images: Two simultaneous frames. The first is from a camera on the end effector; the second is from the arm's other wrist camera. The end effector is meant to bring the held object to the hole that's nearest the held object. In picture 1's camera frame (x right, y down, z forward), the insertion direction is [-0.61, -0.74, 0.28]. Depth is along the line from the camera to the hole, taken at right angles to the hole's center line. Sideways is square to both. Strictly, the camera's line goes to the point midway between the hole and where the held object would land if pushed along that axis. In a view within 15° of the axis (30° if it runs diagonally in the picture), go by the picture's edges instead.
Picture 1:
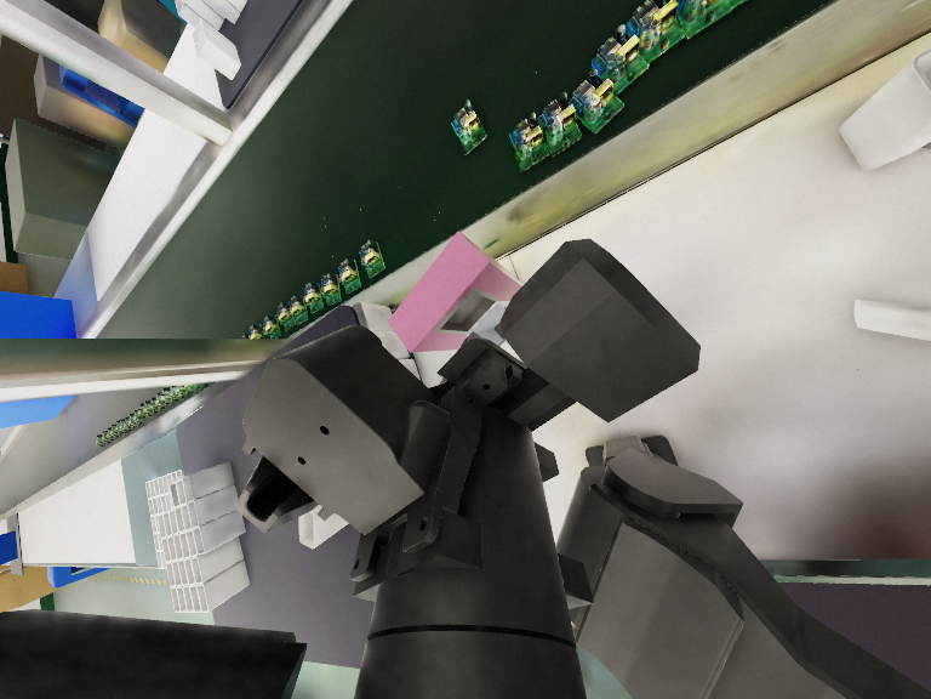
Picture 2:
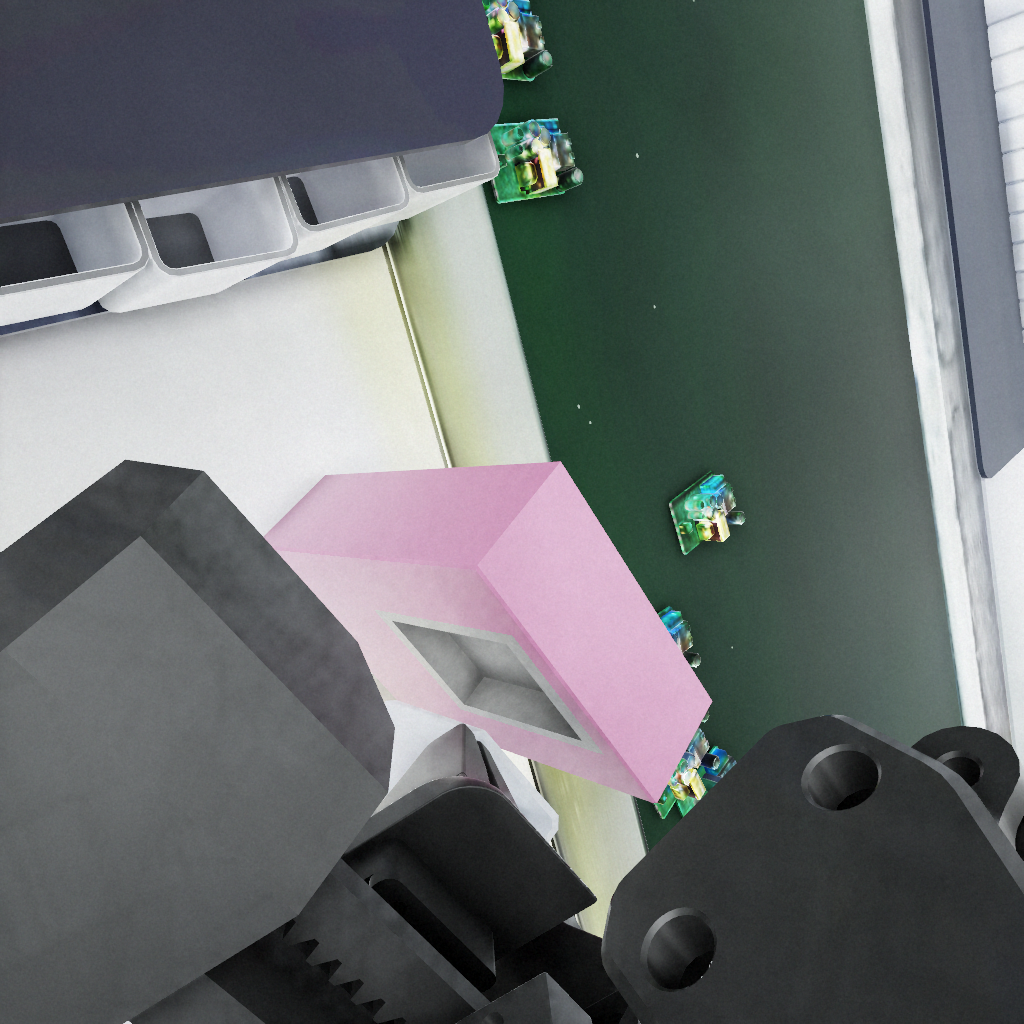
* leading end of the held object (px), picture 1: [494, 315]
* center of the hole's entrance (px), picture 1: [469, 314]
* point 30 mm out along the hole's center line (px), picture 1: [493, 341]
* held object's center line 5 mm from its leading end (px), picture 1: [498, 320]
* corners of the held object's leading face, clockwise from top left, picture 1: [497, 299], [519, 299], [492, 327], [466, 333]
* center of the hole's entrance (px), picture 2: [482, 678]
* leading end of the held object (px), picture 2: [472, 753]
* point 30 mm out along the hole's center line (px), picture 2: [412, 773]
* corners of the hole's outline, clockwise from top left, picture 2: [391, 620], [506, 643], [582, 741], [464, 704]
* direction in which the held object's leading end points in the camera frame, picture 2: [0.61, -0.65, 0.45]
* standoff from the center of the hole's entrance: 14.8 mm
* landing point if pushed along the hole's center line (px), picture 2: [503, 708]
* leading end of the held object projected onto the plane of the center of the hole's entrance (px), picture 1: [482, 302]
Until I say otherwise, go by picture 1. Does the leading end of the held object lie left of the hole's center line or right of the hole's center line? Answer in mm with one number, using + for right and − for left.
14.1
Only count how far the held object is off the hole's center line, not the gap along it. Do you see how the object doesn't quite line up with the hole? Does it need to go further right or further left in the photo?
It needs to go further left.
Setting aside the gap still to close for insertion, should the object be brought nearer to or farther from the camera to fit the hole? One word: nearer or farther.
farther
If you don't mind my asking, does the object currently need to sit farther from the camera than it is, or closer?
farther
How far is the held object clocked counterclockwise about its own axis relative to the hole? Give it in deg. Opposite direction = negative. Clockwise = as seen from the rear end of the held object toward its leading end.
7
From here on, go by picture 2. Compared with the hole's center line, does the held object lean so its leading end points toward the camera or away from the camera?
toward
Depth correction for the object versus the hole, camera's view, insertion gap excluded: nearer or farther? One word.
nearer
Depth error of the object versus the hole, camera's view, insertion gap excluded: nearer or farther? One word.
farther
